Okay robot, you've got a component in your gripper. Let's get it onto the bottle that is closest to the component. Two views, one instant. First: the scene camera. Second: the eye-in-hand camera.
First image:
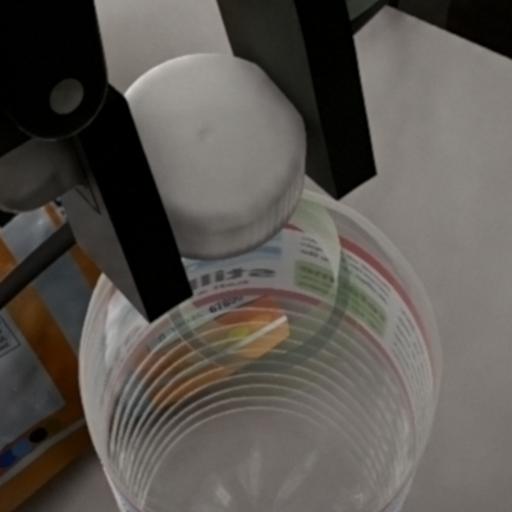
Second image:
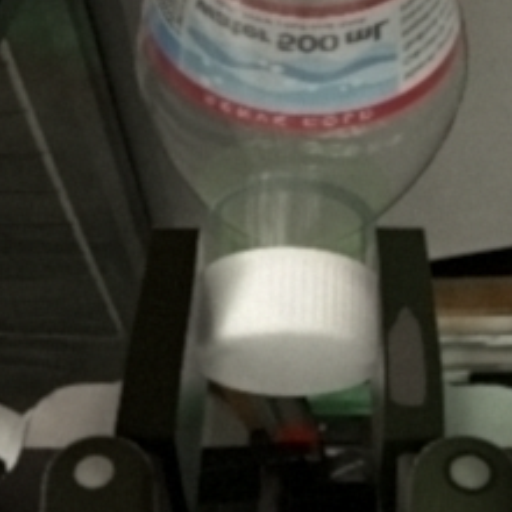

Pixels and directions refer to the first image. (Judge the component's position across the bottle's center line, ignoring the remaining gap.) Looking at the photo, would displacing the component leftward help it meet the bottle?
No
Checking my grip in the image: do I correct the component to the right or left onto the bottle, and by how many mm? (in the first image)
Right, 5.8 mm
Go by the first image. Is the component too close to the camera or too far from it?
Too far
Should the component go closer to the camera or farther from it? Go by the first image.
Closer
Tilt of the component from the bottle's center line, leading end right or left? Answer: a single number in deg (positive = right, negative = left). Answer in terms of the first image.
-2
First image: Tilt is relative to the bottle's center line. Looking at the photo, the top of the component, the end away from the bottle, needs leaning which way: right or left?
left
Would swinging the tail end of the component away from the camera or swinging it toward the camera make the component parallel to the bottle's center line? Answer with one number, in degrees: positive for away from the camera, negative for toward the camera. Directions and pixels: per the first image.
0
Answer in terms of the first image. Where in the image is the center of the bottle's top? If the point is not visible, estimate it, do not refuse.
[256, 280]
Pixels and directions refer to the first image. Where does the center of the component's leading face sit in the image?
[207, 172]
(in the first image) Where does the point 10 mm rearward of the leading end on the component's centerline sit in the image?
[206, 138]
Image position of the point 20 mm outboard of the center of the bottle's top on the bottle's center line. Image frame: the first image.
[253, 223]
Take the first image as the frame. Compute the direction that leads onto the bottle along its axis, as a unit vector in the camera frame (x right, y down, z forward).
[0.06, 0.46, 0.88]
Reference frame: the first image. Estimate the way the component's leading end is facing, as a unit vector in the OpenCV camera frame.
[0.03, 0.47, 0.88]
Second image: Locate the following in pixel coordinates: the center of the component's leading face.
[288, 293]
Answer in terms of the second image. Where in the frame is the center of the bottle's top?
[292, 231]
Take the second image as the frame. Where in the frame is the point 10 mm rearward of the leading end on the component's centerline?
[287, 359]
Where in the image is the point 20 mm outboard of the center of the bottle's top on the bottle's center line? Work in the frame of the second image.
[286, 343]
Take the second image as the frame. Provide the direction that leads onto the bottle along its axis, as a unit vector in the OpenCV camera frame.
[0.03, -0.90, 0.43]
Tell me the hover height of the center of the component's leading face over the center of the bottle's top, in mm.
17.0
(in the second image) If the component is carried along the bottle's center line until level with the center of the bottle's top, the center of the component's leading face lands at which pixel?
[293, 193]
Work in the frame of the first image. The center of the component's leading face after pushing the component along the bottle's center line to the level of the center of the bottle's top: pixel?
[213, 222]
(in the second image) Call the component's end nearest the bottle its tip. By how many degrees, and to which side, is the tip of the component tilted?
2° to the left
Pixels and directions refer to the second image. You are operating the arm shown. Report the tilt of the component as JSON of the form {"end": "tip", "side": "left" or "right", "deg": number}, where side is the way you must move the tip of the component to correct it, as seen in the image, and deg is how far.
{"end": "tip", "side": "right", "deg": 2}
